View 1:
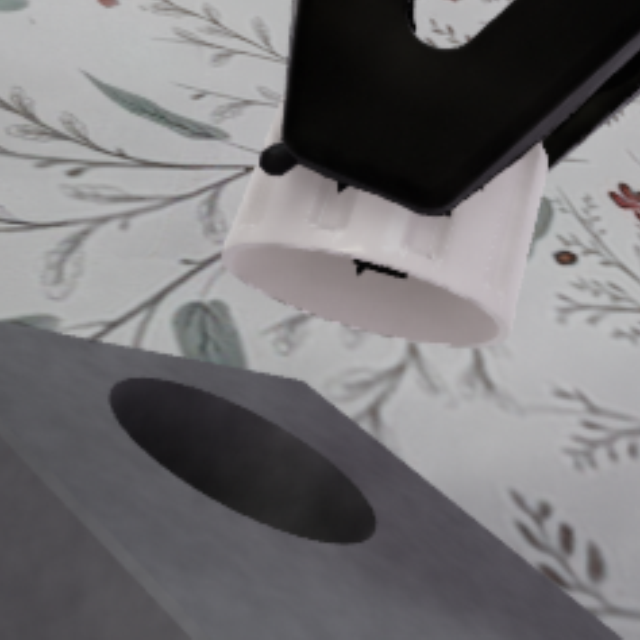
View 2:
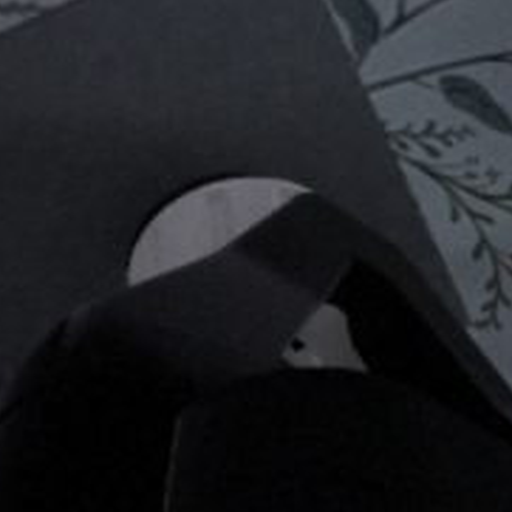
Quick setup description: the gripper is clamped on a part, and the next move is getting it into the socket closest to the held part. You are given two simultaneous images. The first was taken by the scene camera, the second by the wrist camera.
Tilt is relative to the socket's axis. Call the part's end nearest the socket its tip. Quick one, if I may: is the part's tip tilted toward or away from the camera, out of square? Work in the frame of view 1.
Toward

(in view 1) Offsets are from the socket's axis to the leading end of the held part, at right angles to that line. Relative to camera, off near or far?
Near

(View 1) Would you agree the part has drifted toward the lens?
Yes

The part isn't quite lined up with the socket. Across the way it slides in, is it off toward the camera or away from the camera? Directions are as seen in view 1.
toward

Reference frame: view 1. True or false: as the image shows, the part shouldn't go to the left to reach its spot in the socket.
False

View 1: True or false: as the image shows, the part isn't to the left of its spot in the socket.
True

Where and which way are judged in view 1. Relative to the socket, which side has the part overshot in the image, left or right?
Right

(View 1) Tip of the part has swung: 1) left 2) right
2
